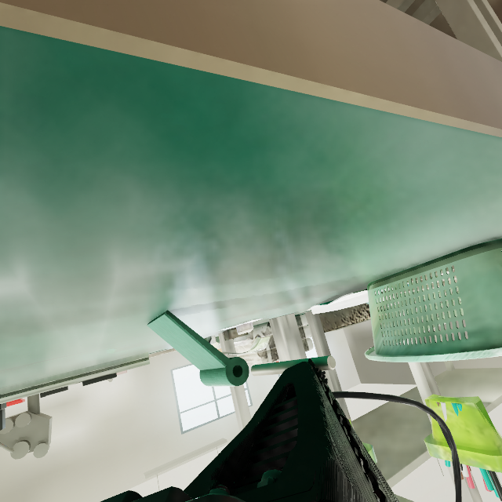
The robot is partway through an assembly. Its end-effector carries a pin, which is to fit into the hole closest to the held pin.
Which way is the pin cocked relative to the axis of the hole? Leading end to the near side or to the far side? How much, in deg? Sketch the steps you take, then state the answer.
Leading end at (254, 370)
50 mm back along its center line: (323, 363)
If it were straight, that would be at (312, 365)
The difference has a component of 12.1 px to the far side
At about 1.59 px/mm, that's 12.1 / 1.59 = 7.6 mm
Its tail end leans asin(7.6 / 50) = 9° that way, so its leading end points to the near side
Final answer: 9° to the near side

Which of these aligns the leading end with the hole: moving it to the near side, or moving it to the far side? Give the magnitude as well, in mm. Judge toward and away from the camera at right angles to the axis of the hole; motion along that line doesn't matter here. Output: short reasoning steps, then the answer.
Leading end at (254, 370), hole at (237, 371)
Gap along the axis ≈ 9.4 mm
Pushed straight in, it lands at (245, 371)
Its miss has a component of 8.2 px to the far side
Scale that way ≈ 1.44 px/mm
Offset = 8.2 / 1.44 = 5.7 mm
Final answer: 5.7 mm to the near side

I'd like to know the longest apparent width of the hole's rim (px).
12

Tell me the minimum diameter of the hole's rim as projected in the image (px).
10

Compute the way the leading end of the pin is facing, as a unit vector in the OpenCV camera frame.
[-0.65, 0.34, 0.68]

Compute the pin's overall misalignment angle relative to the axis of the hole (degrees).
9
